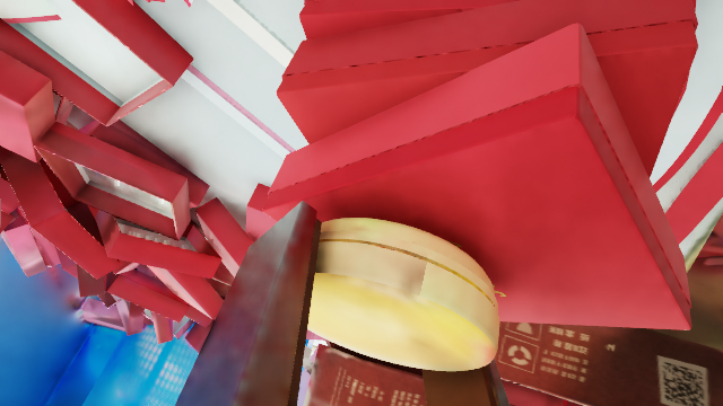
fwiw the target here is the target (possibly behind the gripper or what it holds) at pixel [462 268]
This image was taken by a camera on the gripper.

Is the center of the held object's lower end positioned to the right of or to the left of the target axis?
left
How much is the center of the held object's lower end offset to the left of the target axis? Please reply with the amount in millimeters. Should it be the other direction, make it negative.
19.3
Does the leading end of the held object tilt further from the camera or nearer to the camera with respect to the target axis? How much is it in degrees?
further, 5 deg
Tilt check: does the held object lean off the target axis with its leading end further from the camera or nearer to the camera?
further
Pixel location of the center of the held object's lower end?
(391, 273)
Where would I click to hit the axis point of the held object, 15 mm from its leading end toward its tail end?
(378, 323)
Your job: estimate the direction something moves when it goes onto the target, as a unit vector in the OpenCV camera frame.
[0.28, -0.83, 0.49]
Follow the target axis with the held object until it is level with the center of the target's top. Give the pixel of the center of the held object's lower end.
(397, 250)
